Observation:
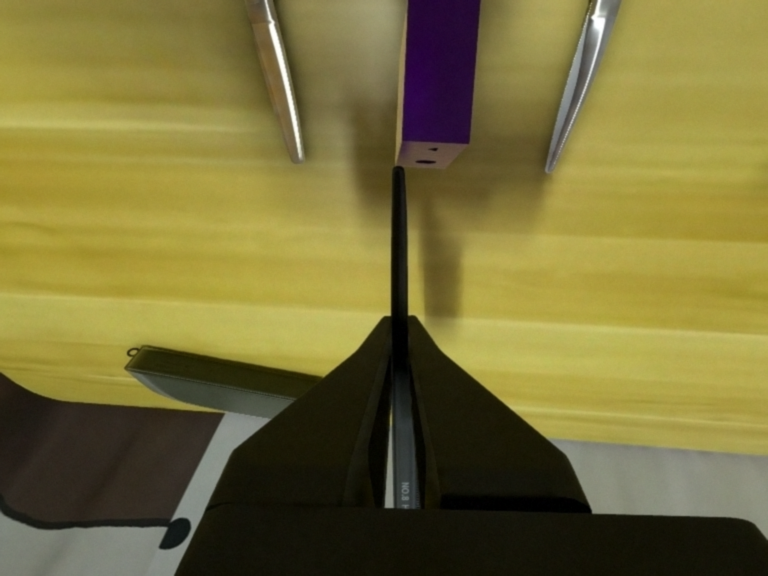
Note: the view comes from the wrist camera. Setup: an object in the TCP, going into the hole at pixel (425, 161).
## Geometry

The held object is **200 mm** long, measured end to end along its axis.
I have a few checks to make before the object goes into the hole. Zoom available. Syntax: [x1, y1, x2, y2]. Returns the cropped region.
[340, 140, 460, 260]
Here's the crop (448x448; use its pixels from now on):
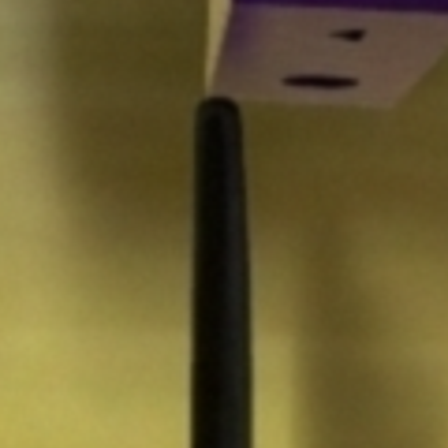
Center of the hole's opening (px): (320, 82)
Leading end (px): (217, 96)
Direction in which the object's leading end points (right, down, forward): [-0.02, -0.99, -0.14]
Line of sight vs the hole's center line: 76 degrees
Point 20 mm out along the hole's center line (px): (308, 294)
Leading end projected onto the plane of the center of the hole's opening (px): (218, 78)
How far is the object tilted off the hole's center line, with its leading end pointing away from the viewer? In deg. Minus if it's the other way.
1
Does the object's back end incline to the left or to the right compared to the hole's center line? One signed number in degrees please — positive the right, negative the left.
3
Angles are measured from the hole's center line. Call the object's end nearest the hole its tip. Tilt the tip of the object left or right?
Right
